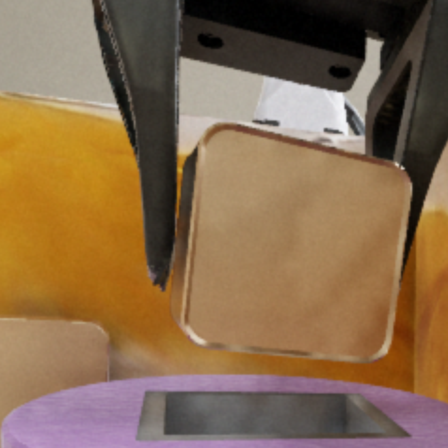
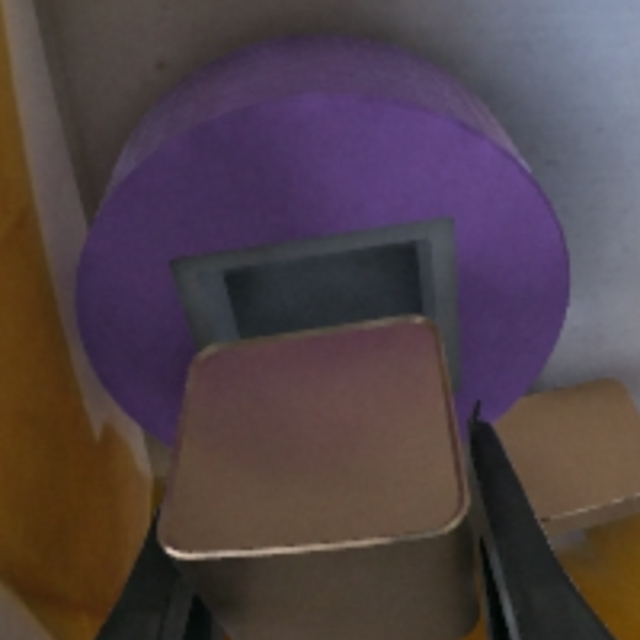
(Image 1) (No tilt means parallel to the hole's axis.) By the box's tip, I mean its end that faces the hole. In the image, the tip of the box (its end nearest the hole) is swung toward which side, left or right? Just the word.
left
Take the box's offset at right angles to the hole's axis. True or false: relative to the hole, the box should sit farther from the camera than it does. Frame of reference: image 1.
False
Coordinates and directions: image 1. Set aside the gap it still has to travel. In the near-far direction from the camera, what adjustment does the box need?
Move it nearer the camera.
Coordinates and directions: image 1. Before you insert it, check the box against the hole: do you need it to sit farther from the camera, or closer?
Closer
